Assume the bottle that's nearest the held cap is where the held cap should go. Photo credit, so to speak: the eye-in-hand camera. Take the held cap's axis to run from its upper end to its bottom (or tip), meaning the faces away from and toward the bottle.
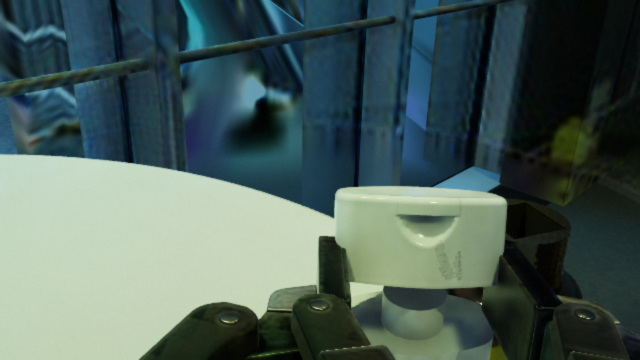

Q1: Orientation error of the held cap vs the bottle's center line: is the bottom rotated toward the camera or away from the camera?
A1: toward

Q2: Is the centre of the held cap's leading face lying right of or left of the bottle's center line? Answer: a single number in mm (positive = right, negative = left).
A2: 0

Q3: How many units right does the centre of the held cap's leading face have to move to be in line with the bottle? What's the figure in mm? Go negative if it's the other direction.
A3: 0

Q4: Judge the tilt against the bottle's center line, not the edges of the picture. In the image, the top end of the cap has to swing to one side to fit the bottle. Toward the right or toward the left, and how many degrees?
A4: Toward the right, 2.4°

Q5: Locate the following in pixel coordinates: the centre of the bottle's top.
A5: (414, 290)

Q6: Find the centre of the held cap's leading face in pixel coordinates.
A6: (415, 274)

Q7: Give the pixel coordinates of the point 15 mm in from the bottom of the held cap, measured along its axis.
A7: (418, 221)

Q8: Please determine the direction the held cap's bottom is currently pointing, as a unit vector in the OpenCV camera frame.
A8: [-0.03, 1.00, 0.09]

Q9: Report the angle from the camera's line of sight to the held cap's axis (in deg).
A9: 76.2°

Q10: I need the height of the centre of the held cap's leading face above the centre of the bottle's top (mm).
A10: 6 mm

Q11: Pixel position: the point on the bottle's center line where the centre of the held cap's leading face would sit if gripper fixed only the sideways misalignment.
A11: (416, 273)

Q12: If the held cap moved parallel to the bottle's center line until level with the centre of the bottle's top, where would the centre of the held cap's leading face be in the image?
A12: (414, 291)

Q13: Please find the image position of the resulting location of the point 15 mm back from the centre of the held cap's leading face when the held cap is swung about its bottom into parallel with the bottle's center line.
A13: (419, 227)
